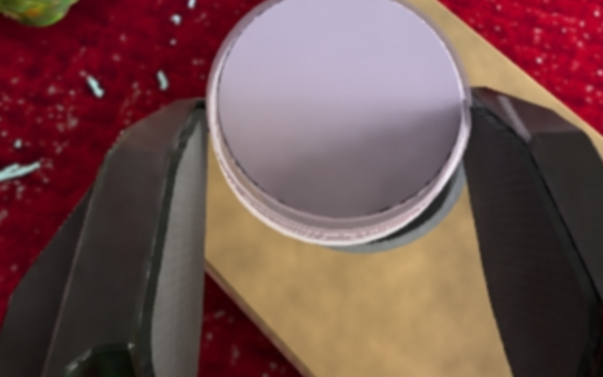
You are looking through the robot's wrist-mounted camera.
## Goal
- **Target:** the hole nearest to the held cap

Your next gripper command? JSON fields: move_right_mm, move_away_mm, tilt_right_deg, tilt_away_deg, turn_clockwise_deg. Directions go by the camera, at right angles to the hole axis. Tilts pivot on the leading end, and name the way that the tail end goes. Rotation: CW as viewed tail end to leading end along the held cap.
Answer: {"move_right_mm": 4.7, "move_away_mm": 9.2, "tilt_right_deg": -1, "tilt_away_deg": 3, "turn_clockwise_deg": 0}
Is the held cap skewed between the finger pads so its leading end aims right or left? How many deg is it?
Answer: 0 degrees
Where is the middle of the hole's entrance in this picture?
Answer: (358, 142)
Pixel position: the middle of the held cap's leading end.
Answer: (334, 126)
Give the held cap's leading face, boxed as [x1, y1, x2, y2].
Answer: [215, 19, 453, 246]
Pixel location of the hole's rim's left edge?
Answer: (258, 124)
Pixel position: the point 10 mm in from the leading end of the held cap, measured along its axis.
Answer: (338, 104)
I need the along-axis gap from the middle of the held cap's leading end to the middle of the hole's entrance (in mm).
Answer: 28.2 mm
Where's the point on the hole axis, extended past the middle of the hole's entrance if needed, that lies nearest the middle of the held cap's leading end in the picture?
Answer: (372, 80)
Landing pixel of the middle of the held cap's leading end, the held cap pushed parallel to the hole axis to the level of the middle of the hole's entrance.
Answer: (328, 181)
